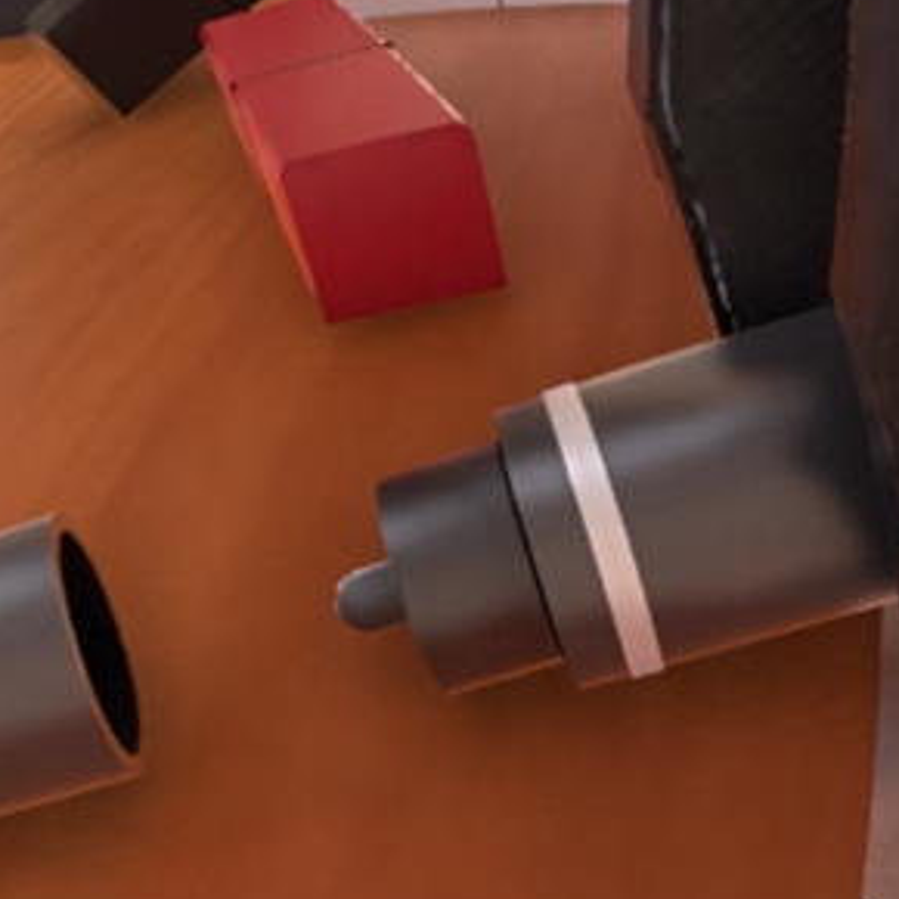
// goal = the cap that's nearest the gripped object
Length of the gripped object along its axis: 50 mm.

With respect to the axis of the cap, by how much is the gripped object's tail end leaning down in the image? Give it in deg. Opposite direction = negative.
-1
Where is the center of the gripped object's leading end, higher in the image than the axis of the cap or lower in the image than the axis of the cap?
Lower
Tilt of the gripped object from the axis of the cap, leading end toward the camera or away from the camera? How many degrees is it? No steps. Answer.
Away, 14°
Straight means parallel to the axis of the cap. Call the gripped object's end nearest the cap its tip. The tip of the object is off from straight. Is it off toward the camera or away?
away
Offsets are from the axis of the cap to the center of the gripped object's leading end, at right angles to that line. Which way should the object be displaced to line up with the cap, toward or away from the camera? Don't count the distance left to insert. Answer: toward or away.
toward
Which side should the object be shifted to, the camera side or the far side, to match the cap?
The camera side, 2 mm.
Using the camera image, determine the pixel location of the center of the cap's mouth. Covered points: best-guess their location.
(100, 642)
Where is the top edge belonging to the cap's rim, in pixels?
(64, 528)
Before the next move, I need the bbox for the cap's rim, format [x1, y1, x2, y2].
[56, 530, 140, 757]
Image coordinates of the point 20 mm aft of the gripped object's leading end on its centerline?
(587, 534)
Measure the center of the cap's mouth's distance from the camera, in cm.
9.1 cm
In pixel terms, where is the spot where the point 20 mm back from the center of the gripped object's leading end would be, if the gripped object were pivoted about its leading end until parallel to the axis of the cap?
(582, 539)
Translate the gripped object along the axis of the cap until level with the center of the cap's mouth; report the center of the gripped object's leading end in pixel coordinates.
(118, 678)
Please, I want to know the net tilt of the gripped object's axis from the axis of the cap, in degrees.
14°
